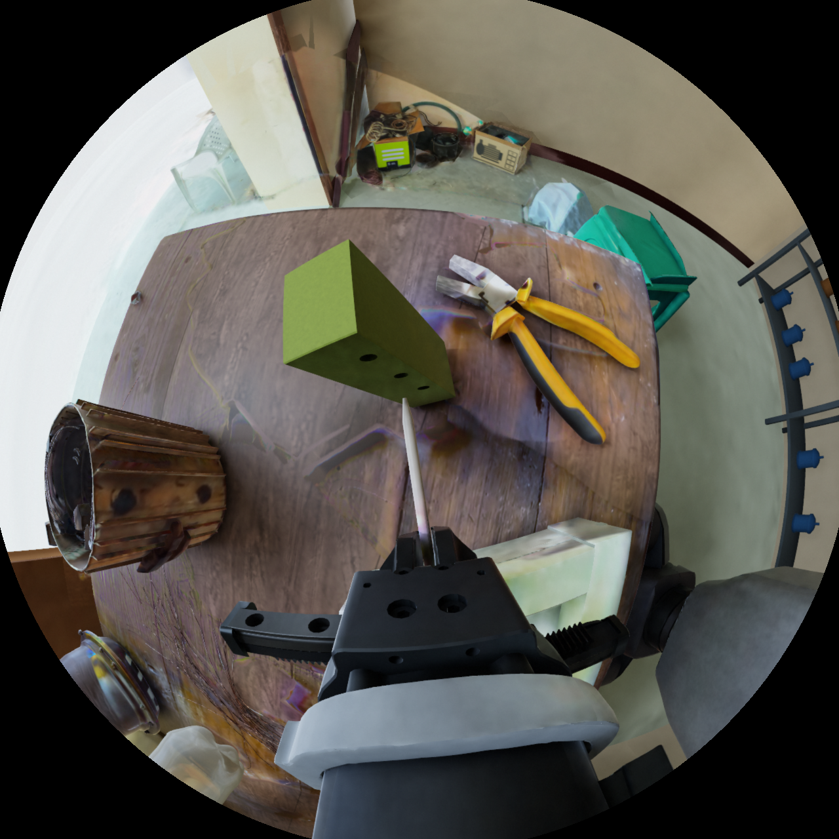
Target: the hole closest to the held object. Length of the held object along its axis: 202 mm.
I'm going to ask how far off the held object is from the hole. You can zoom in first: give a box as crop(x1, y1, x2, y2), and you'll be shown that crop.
crop(360, 350, 460, 450)
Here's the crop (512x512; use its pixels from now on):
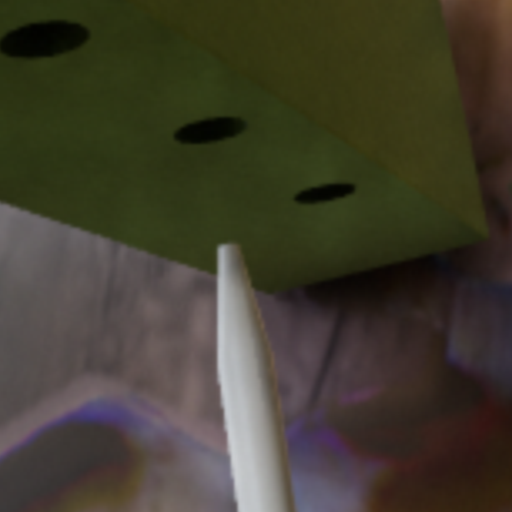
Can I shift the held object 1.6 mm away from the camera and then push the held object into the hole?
Not yet. That move goes the wrong way. Tilt the held object's back end 4.5 degrees away from the camera, pivoting on its leading end. Move the held object 1.6 mm toward the camera. Then push it straight in.
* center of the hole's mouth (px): [211, 130]
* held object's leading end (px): [228, 246]
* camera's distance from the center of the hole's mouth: 15.6 cm
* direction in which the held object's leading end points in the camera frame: [-0.16, -0.96, 0.24]
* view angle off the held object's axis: 71.5 degrees
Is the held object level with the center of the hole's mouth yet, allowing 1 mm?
no
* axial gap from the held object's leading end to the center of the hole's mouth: 11.9 mm
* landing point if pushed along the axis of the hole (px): [210, 135]
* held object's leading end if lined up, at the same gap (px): [229, 242]
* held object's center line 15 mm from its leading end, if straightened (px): [252, 391]
